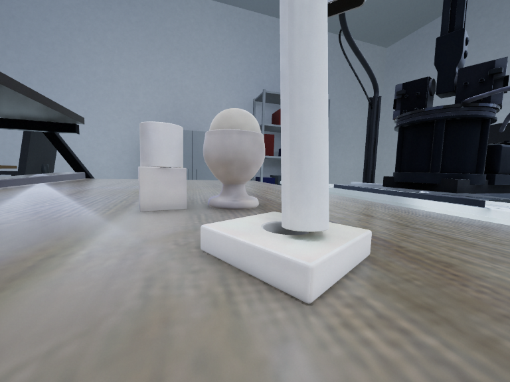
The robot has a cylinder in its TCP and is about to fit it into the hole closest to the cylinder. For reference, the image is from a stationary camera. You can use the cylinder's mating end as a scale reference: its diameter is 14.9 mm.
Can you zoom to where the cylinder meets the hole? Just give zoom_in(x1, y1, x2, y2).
zoom_in(90, 20, 400, 330)
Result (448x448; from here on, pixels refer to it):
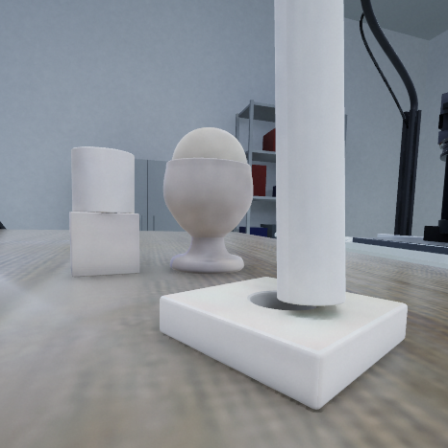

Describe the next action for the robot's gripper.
Swing the cylinder's top 2° to the right and 4° nearer to the camera, pivoting on its lower end. Shift the cylinder 6 mm to the left and 7 mm further from the camera. Then slide it straight in.
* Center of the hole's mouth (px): (284, 299)
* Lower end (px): (310, 299)
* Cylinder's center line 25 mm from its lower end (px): (311, 187)
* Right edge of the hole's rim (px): (320, 302)
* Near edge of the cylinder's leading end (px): (311, 306)
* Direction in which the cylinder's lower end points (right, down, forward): [0.00, 1.00, 0.02]
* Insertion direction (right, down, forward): [-0.03, 0.99, 0.10]
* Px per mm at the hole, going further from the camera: 1.0
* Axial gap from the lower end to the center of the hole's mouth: 2 mm
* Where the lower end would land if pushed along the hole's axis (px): (309, 309)
